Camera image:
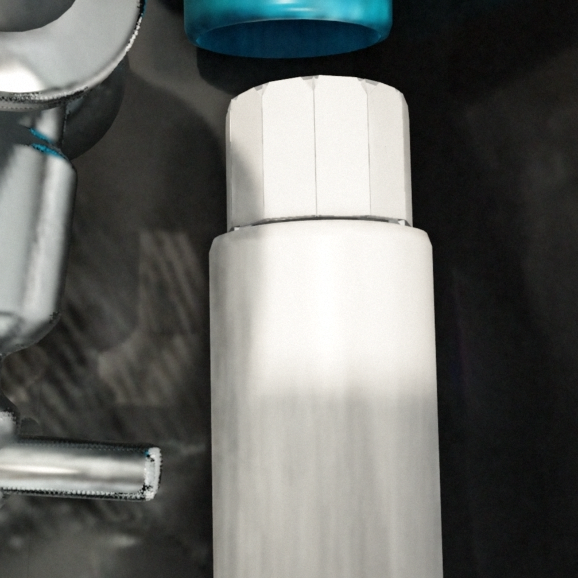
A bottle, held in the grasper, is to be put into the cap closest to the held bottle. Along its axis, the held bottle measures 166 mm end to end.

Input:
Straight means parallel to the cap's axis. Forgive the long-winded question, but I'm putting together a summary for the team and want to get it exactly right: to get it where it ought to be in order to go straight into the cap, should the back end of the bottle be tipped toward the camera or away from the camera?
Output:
Away

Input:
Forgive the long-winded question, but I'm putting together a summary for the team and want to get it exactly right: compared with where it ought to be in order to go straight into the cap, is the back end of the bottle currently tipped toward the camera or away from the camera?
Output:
Toward

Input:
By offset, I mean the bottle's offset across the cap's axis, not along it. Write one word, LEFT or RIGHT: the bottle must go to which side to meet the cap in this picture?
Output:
LEFT

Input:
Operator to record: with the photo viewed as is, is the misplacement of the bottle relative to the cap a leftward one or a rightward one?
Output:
Rightward

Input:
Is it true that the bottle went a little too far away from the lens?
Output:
No
